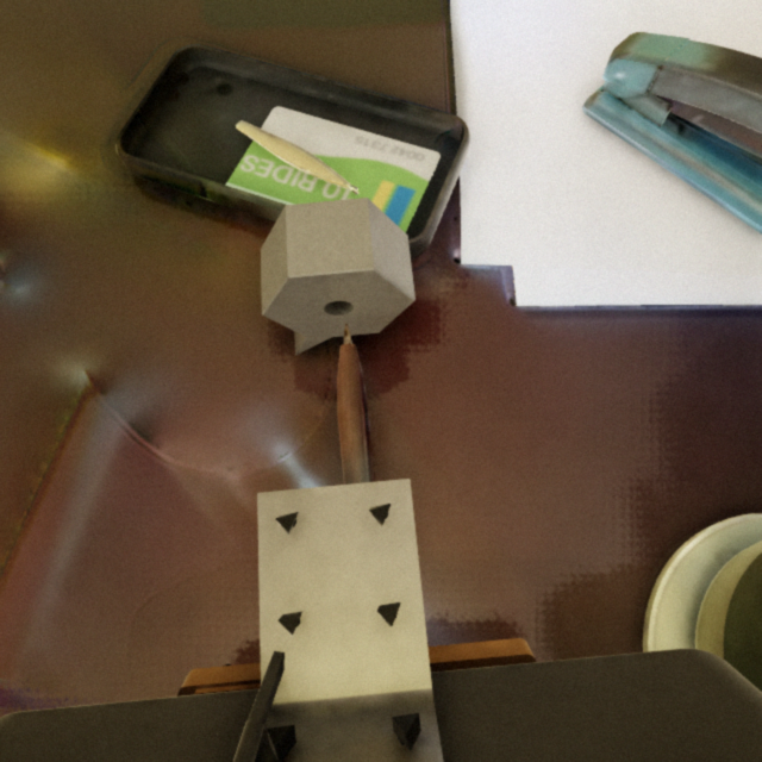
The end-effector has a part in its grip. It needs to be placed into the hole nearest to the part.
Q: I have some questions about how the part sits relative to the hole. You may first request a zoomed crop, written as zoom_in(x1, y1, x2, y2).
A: zoom_in(280, 300, 400, 420)
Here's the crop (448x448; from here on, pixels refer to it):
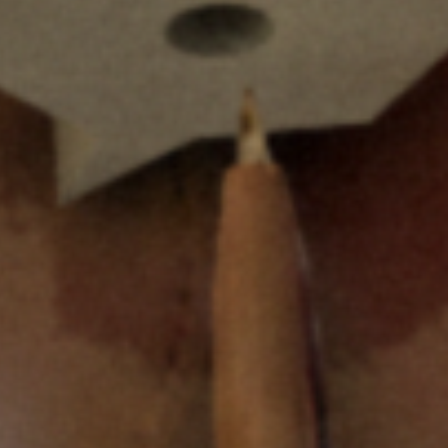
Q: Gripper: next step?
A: Swing the part's back end 4° towards the camera, pivoting on its leading end. Shift the part 0.0023 m left and 0.0063 m towards the camera. Then guide it straight in.
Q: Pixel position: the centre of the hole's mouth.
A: (219, 30)
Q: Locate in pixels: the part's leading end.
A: (247, 88)
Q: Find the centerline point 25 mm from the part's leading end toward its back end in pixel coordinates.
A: (268, 343)
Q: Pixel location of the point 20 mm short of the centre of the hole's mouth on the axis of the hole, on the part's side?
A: (233, 231)
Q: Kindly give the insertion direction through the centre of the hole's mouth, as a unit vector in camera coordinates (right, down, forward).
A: [-0.09, -0.93, 0.35]
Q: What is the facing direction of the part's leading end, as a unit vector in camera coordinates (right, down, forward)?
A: [-0.09, -0.96, 0.28]
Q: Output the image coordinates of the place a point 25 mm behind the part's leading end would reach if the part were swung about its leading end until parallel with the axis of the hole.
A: (266, 337)
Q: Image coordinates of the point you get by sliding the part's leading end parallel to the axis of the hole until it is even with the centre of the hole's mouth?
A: (245, 60)
